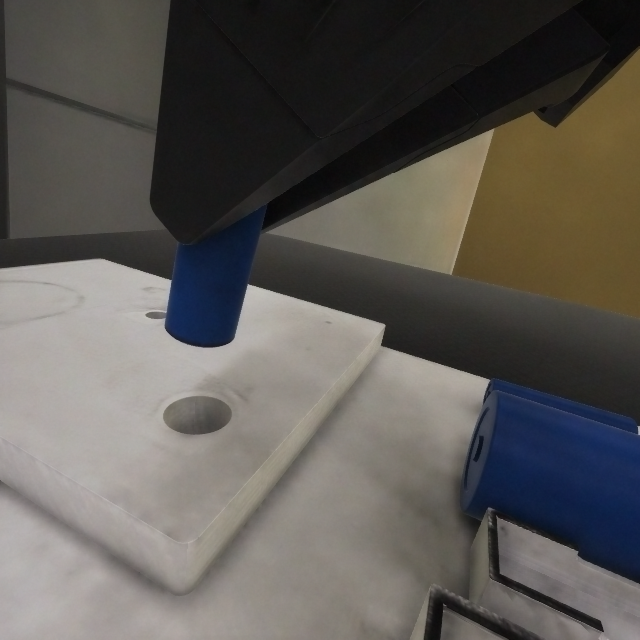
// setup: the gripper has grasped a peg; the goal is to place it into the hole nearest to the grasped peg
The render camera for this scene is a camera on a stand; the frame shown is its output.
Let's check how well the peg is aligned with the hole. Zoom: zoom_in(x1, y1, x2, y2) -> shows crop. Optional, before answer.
zoom_in(30, 160, 390, 520)
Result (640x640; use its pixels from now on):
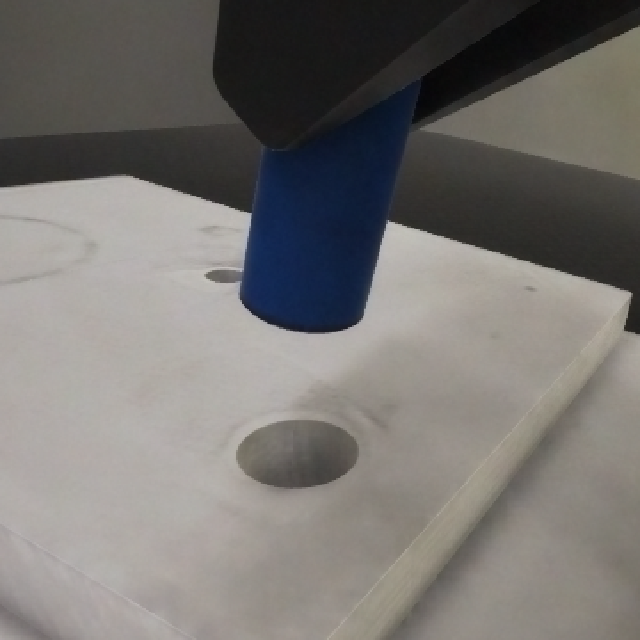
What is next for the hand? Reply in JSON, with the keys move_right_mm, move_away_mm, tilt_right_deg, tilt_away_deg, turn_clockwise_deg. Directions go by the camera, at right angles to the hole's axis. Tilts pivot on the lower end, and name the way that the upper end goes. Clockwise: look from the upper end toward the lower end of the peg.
{"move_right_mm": 0.8, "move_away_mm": 3.5, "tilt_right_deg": -7, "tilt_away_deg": 5, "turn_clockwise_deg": 0}
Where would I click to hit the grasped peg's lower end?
(303, 303)
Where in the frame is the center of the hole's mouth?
(299, 450)
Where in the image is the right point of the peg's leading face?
(363, 313)
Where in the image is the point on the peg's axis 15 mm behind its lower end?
(324, 198)
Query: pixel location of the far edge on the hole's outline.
(301, 418)
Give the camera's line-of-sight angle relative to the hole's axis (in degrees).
55.1 degrees
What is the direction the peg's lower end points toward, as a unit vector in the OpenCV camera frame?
[-0.30, 0.88, 0.37]
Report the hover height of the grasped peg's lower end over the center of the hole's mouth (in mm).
25.3 mm
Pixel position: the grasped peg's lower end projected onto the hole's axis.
(310, 294)
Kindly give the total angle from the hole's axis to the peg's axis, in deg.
8.4 degrees
